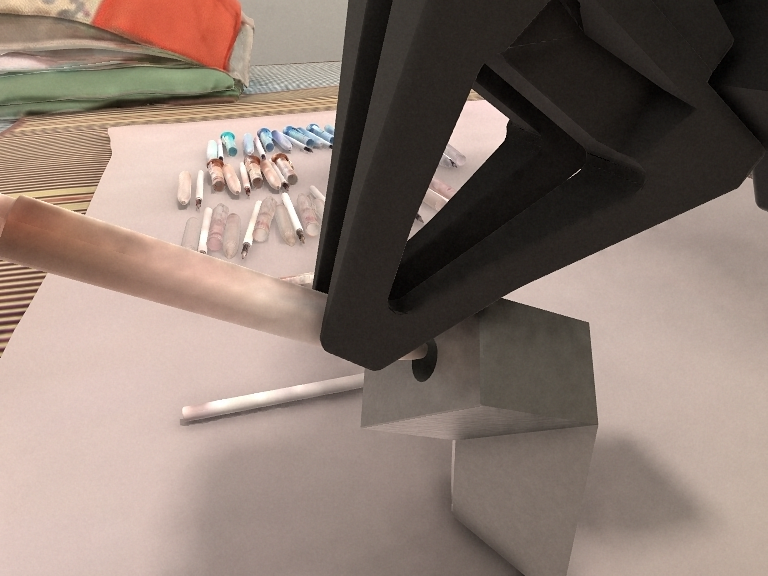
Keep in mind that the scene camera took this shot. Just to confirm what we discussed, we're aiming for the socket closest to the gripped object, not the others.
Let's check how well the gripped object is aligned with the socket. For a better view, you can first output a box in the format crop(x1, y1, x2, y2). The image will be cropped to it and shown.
crop(240, 240, 480, 480)
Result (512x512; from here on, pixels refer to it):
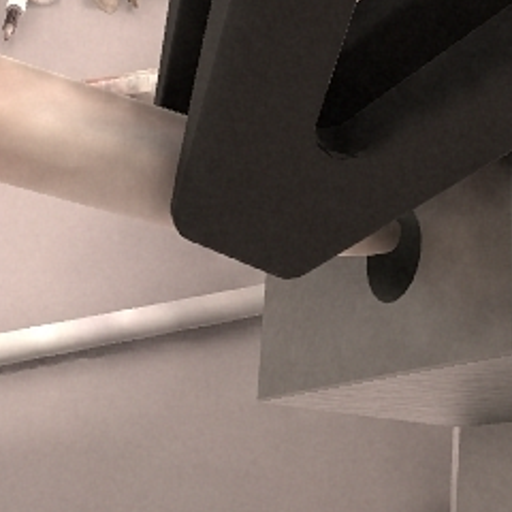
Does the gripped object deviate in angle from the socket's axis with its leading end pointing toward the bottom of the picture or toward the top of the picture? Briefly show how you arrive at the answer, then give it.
Leading end at [391, 236]
30 mm back along its center line: [136, 160]
If it were straight, that would be at [127, 181]
The difference has a component of 22.2 px toward the top of the picture
At about 10.52 px/mm, that's 22.2 / 10.52 = 2.1 mm
Its tail end leans asin(2.1 / 30) = 4° that way, so its leading end points toward the bottom of the picture
Answer: down
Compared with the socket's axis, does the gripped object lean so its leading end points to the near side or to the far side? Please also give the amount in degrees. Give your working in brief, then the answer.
If it were straight, the gripped object would be seen about 59° from end-on
It's seen about 57° from end-on
Its tail end leans 59 - 57 = 2° to the near side, so its leading end points to the far side
Answer: 2° to the far side
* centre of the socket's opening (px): [393, 253]
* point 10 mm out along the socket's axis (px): [312, 236]
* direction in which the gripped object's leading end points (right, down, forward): [0.84, 0.30, 0.45]
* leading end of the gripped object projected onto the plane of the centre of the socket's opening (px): [398, 237]
